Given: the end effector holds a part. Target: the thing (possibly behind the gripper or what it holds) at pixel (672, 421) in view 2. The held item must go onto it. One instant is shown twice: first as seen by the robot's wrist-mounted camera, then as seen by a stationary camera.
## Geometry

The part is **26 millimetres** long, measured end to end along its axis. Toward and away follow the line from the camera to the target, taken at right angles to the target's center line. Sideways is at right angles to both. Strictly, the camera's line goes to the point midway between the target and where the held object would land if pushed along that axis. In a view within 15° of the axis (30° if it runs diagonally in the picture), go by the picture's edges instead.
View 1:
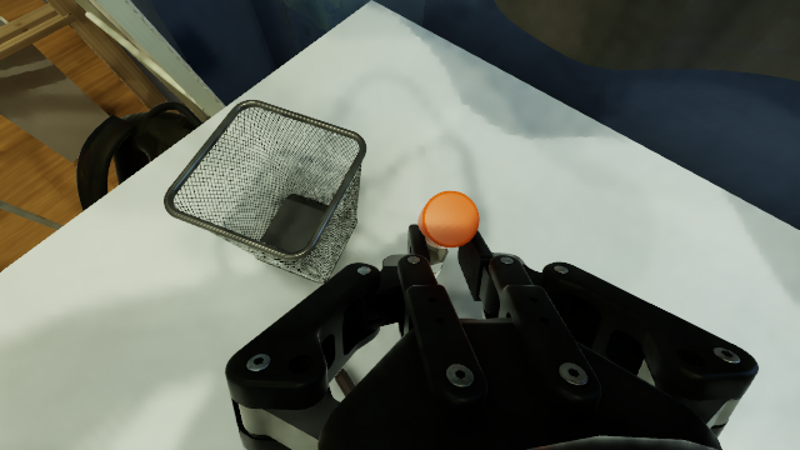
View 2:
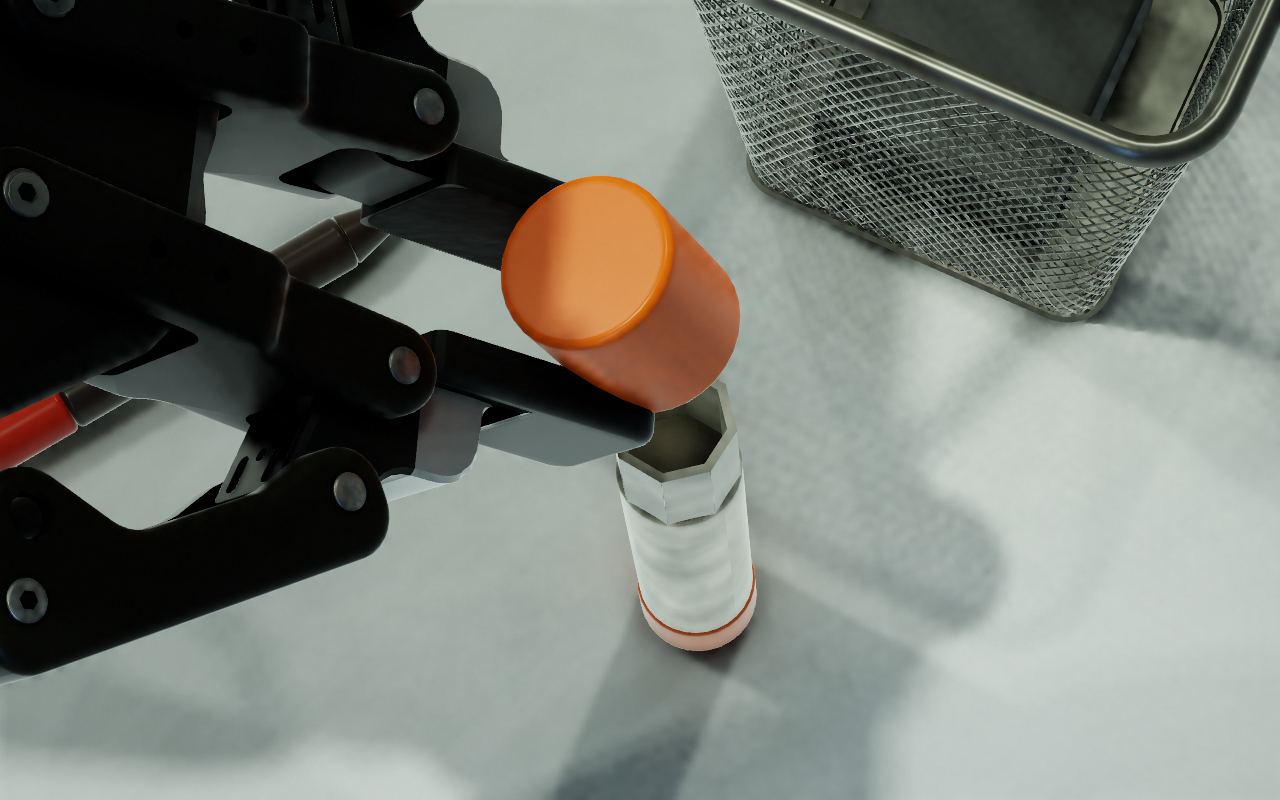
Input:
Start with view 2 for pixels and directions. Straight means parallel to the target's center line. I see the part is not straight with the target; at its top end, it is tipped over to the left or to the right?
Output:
It is tipped to the left.

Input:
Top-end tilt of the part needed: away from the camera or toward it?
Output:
The top end needs tilting 4° toward the camera.

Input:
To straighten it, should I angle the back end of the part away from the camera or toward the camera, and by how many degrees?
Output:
Toward the camera, 4 degrees

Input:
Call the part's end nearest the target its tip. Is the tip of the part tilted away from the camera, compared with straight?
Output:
No
